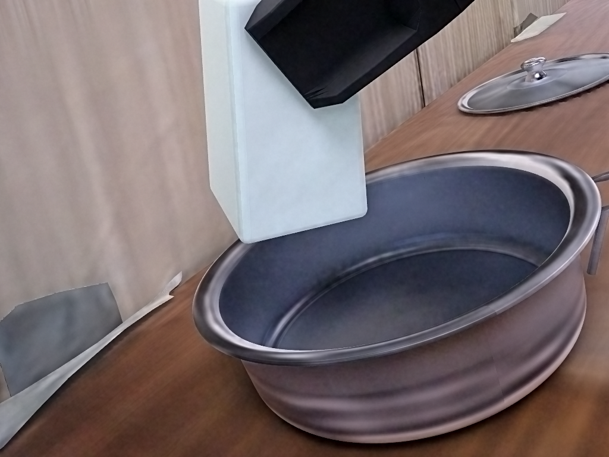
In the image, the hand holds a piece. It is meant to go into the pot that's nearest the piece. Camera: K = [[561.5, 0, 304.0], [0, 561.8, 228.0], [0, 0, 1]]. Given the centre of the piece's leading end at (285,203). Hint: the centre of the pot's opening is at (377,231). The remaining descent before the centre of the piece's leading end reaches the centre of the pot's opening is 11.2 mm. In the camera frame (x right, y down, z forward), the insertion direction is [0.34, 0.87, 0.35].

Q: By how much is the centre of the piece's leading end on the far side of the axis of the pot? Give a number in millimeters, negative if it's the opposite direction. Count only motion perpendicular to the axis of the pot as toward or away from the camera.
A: 13
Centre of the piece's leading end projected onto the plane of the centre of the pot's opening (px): (299,239)
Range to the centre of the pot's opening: 14.4 cm
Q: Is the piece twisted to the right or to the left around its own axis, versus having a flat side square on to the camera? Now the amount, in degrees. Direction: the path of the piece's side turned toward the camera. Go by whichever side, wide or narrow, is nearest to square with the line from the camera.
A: Right, 18 deg
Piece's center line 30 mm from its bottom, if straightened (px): (243,97)
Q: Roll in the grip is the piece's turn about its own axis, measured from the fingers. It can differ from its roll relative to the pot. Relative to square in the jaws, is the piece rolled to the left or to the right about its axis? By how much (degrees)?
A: 0 deg
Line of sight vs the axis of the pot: 67 deg
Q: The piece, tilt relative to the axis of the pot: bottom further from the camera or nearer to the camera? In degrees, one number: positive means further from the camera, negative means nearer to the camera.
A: 10
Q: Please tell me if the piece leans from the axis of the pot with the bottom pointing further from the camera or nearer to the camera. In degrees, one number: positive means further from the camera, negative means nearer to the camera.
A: 10
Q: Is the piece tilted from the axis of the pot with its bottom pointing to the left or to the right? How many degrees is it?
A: Left, 17 deg
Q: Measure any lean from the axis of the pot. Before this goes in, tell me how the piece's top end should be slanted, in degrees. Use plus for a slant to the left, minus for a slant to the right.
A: +17°
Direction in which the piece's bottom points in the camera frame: [0.04, 0.86, 0.51]
